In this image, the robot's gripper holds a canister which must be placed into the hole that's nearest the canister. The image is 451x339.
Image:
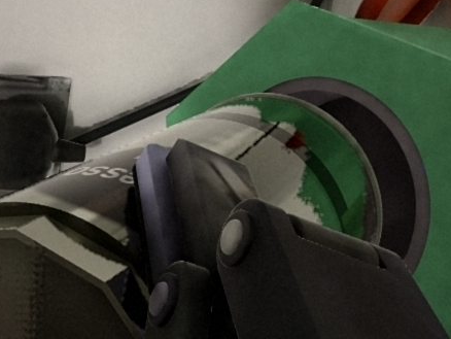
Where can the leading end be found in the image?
(271, 203)
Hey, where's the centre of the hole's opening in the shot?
(311, 198)
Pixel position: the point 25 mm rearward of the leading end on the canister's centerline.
(242, 227)
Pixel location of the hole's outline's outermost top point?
(296, 91)
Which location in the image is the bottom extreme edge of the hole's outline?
(326, 311)
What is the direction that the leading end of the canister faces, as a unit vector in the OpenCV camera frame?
[0.38, -0.09, 0.92]
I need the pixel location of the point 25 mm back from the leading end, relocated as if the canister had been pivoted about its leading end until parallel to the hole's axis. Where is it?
(229, 208)
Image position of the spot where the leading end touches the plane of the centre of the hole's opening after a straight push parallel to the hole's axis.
(309, 198)
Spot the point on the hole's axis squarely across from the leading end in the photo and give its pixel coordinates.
(273, 203)
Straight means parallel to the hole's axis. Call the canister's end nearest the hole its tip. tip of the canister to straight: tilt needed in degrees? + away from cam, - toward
-8°
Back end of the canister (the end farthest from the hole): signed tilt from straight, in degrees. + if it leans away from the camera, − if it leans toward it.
-8°
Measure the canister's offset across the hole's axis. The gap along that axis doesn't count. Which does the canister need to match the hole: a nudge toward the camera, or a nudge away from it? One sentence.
It needs a nudge toward the camera.
